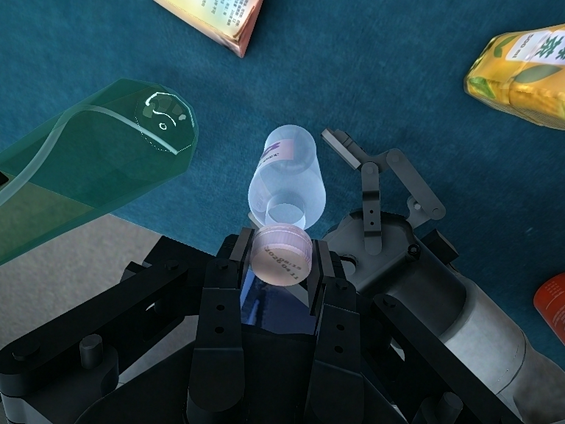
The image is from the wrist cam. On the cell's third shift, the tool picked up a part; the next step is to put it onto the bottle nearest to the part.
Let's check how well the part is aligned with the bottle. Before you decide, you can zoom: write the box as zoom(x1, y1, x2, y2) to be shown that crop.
zoom(200, 160, 330, 290)
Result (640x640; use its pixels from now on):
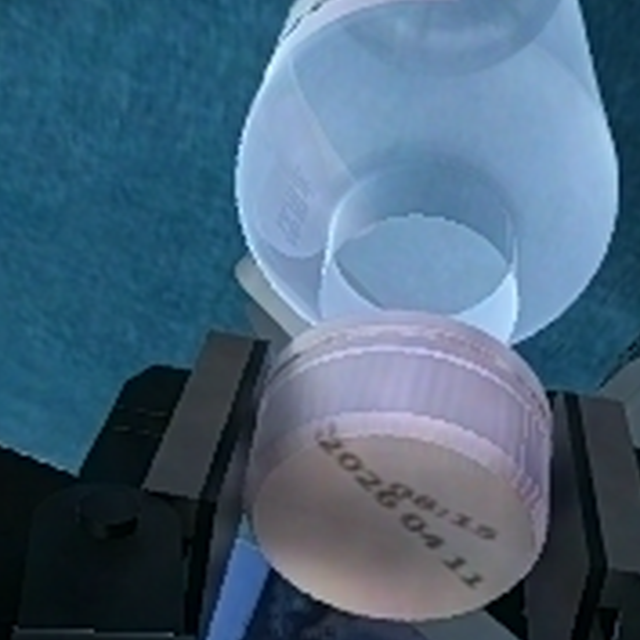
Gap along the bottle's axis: 22.5 mm
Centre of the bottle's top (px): (418, 303)
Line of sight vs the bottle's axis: 31 deg
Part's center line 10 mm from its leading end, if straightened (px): (399, 471)
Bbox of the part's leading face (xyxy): [261, 308, 551, 513]
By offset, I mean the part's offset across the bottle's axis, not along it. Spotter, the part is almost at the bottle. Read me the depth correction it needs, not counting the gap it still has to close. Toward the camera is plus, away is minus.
+1.7 mm
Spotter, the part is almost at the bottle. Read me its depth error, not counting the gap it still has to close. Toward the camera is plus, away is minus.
-1.7 mm
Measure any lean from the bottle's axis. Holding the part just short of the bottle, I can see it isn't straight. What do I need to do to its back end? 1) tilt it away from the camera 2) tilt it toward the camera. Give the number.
2
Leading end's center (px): (405, 417)
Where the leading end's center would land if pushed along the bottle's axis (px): (416, 314)
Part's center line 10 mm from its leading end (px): (396, 483)
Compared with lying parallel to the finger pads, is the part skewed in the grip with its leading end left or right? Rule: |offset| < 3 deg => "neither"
neither
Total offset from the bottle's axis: 1.7 mm
